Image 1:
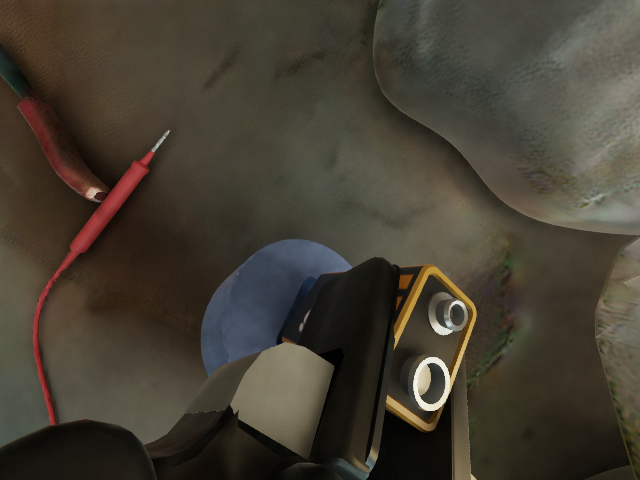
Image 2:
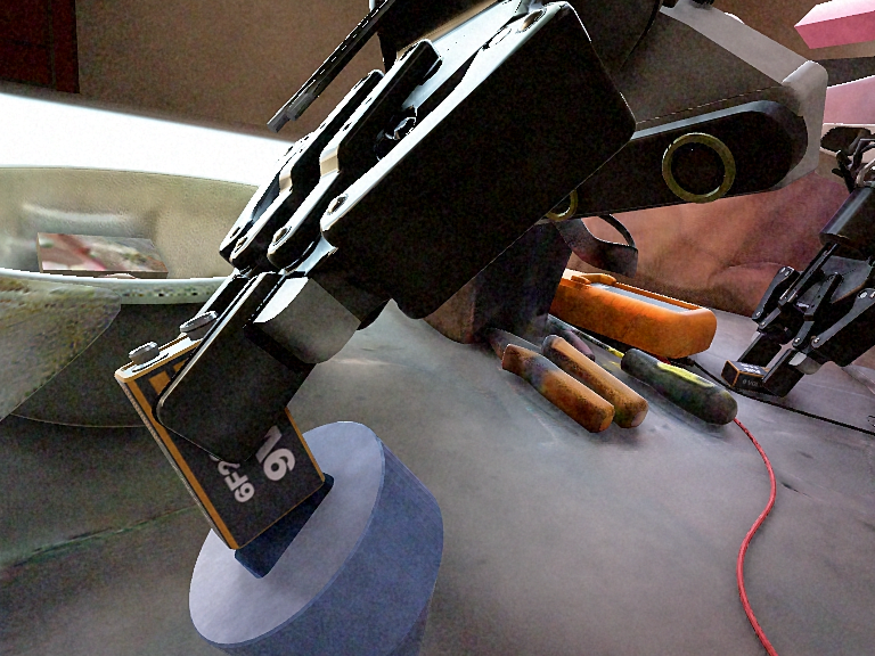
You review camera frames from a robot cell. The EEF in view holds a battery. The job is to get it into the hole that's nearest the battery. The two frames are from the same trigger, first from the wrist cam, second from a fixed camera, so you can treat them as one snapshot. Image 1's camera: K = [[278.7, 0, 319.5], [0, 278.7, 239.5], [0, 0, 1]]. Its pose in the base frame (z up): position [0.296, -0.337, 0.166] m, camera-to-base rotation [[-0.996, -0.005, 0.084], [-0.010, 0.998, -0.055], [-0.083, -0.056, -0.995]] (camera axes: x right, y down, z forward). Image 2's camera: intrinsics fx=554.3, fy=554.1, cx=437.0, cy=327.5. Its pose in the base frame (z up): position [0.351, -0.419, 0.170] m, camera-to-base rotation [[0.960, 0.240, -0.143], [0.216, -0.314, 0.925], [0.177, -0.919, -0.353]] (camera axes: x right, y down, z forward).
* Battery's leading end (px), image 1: (320, 317)
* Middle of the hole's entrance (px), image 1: (313, 320)
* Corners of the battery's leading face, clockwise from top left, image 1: (322, 269), (358, 298), (318, 369), (277, 340)
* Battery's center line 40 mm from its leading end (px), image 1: (411, 339)
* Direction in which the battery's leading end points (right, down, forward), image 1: [-0.44, 0.14, 0.89]
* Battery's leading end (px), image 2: (271, 505)
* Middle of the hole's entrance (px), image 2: (284, 517)
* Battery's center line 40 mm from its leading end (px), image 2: (188, 364)
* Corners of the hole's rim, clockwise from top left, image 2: (303, 463), (338, 479), (261, 582), (230, 554)
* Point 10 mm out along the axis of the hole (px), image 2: (256, 494)
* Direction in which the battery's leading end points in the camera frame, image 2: [0.36, 0.88, 0.32]
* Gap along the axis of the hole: 0.0052 m
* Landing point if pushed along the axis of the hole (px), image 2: (285, 517)
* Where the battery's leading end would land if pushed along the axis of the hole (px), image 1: (312, 320)
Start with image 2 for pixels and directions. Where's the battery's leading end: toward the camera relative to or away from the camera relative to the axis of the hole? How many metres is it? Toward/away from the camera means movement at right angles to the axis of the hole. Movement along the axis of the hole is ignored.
Toward, 0.0005 m
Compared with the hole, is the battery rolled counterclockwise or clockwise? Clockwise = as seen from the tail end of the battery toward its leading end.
Clockwise
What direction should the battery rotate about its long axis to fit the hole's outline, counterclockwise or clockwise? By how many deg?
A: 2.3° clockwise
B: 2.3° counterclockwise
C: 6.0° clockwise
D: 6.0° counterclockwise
B
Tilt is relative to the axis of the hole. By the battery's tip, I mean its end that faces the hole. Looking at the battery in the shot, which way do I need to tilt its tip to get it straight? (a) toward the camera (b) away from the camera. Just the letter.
b
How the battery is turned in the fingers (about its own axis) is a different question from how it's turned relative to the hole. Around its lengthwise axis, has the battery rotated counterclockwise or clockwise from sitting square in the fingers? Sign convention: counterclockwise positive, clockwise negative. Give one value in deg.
2.3
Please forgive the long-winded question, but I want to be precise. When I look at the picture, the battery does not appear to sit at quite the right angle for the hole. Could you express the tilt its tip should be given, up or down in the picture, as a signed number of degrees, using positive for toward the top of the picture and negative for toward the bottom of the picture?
+17.0°
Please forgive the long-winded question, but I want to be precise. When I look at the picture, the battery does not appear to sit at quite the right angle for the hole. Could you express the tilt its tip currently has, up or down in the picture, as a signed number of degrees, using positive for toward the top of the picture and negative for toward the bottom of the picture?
-17.0°
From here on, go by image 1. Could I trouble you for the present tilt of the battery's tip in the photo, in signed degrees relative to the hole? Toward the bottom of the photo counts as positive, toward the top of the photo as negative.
-12.8°
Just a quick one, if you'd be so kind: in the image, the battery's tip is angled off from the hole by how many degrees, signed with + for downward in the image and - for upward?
-12.8°
